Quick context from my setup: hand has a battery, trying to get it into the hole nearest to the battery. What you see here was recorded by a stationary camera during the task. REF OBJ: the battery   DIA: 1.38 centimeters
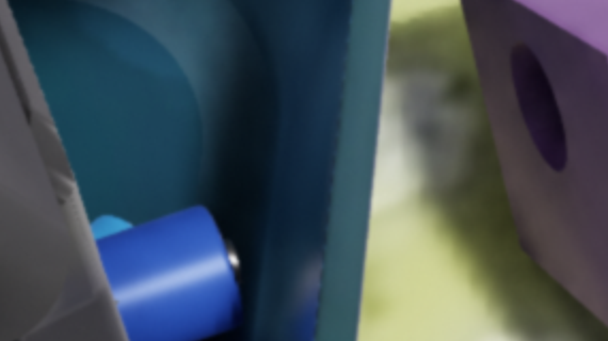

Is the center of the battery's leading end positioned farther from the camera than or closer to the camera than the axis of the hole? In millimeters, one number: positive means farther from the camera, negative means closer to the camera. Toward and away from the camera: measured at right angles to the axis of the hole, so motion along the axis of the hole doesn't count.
+6

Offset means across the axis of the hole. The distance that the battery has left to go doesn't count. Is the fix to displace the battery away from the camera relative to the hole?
No

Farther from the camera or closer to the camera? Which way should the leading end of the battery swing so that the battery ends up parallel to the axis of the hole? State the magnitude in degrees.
0 degrees
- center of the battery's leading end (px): (236, 259)
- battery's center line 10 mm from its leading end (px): (149, 289)
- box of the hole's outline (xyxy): [510, 40, 566, 171]
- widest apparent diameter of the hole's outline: 138 px
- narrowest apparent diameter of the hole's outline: 36 px
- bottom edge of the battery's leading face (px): (255, 315)
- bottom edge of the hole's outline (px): (560, 172)
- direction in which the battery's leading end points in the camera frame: [0.93, -0.32, 0.18]
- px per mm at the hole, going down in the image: 9.2
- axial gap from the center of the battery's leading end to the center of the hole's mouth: 36 mm
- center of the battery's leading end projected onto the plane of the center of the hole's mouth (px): (540, 155)
